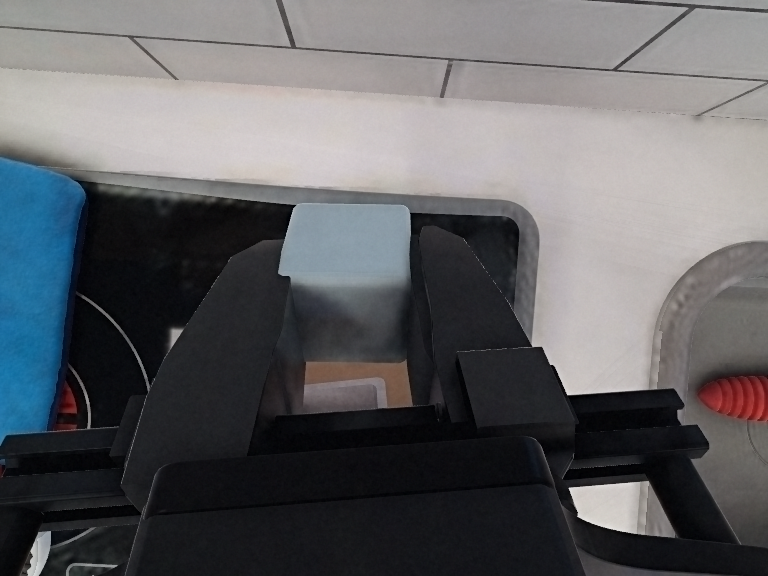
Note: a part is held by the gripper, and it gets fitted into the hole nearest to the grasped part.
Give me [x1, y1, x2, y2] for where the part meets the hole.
[220, 110, 590, 480]
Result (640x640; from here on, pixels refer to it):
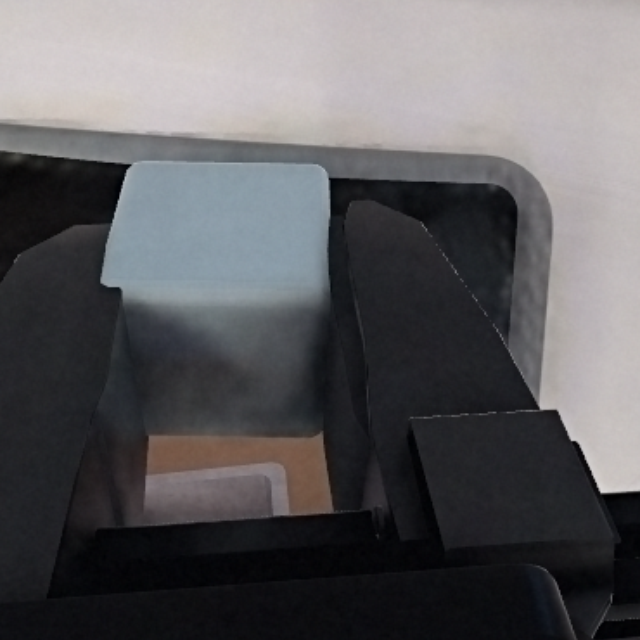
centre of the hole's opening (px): [181, 547]
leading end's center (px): [229, 368]
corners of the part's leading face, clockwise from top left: [149, 302], [321, 306], [323, 444], [121, 440]
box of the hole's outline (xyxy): [74, 473, 280, 636]
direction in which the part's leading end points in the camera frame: [0.00, 0.72, 0.69]
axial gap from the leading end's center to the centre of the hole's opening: 31 mm
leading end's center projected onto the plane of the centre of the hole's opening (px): [253, 537]
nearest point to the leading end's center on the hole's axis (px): [146, 378]
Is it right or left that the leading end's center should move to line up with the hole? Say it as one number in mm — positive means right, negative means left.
-11
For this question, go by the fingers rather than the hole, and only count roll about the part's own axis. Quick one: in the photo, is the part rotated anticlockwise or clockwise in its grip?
It's rotated clockwise in its grip.
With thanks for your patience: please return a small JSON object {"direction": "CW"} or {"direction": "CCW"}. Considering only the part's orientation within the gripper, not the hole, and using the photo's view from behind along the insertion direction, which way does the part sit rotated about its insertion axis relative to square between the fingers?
{"direction": "CW"}
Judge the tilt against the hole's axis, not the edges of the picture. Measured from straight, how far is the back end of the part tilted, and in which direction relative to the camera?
12°, toward the camera
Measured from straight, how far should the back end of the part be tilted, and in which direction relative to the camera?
12°, away from the camera
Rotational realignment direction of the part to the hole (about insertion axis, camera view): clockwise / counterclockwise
counterclockwise
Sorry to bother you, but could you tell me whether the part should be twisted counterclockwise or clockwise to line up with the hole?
Counterclockwise
